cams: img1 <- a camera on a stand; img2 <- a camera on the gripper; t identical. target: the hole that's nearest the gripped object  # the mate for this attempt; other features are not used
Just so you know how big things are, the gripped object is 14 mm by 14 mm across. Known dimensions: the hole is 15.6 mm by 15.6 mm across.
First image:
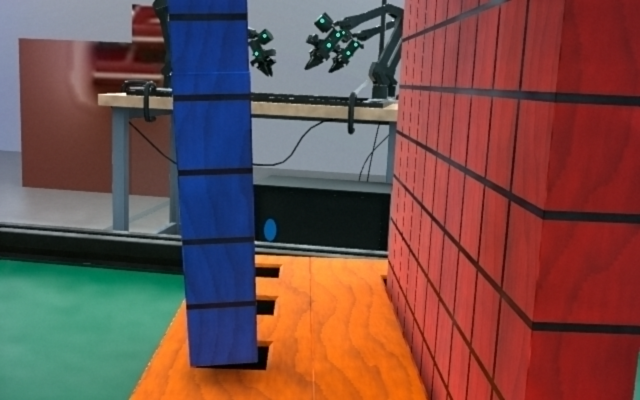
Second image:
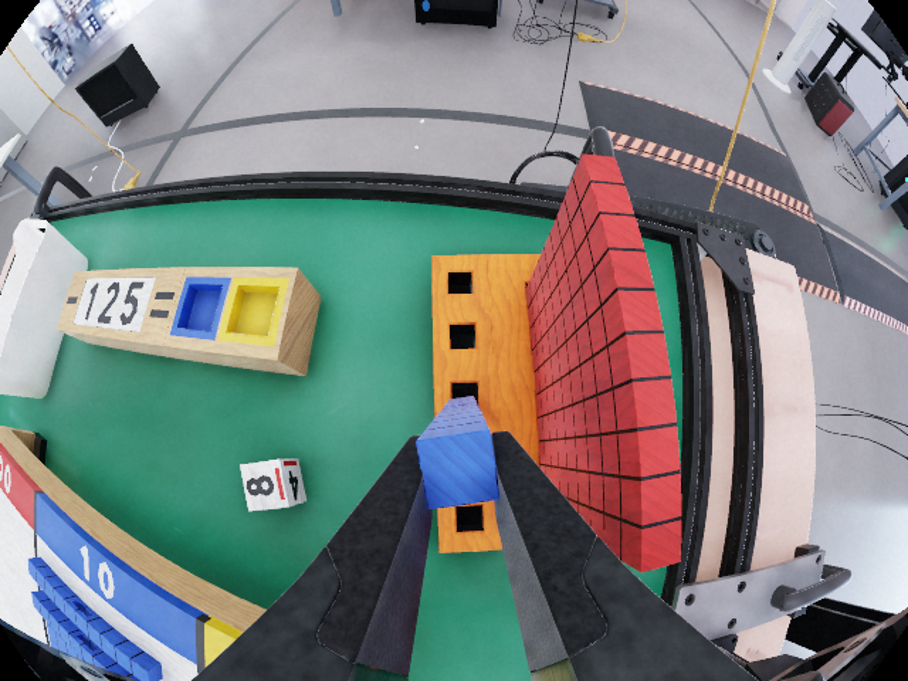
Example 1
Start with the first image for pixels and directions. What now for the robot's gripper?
Swing the gripped object's tail end 3 deg right and 10 deg away from the camera, pivoting on its bottom. Turn it 7 deg clockwise, as seen from its tail end. Shift the gripped object 2.3 mm right and 8.6 mm away from the camera. Then guide it straight in.
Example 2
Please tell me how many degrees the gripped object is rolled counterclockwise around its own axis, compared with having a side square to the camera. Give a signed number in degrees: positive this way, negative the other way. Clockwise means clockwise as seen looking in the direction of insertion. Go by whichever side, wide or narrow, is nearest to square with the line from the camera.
-1
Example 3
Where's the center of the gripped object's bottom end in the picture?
(223, 347)
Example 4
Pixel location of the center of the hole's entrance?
(234, 353)
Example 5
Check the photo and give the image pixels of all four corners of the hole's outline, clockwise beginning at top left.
(203, 339), (271, 341), (267, 369), (192, 366)
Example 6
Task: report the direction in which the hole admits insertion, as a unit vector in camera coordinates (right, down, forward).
[-0.05, 0.98, 0.17]
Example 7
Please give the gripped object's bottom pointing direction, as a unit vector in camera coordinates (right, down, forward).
[-0.01, 0.94, 0.34]
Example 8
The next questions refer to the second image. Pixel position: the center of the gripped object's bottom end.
(463, 409)
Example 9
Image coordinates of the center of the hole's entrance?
(465, 395)
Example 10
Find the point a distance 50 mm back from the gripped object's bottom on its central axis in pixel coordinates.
(462, 419)
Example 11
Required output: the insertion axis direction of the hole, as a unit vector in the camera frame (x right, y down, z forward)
[0.00, 0.28, 0.96]
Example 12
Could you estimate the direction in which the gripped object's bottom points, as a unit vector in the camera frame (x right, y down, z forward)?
[0.03, 0.10, 0.99]
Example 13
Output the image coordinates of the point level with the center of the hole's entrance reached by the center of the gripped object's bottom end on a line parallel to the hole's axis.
(463, 410)
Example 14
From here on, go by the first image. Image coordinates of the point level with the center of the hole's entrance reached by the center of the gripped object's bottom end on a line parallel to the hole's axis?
(223, 369)
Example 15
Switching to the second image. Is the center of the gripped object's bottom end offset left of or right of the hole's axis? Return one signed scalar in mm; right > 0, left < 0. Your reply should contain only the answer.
-1.1
